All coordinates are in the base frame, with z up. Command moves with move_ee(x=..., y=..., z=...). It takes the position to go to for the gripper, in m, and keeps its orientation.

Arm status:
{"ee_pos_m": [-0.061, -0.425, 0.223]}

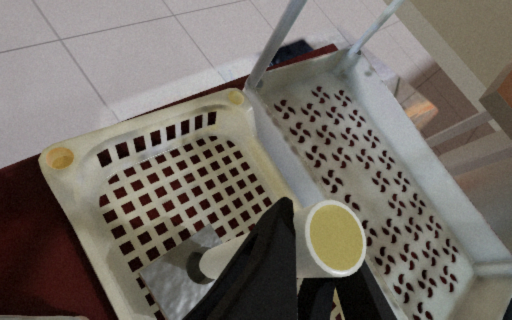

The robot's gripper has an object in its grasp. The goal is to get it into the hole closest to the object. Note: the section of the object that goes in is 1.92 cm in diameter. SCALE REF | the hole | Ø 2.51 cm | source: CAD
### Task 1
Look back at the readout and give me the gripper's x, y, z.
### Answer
[-0.061, -0.425, 0.223]
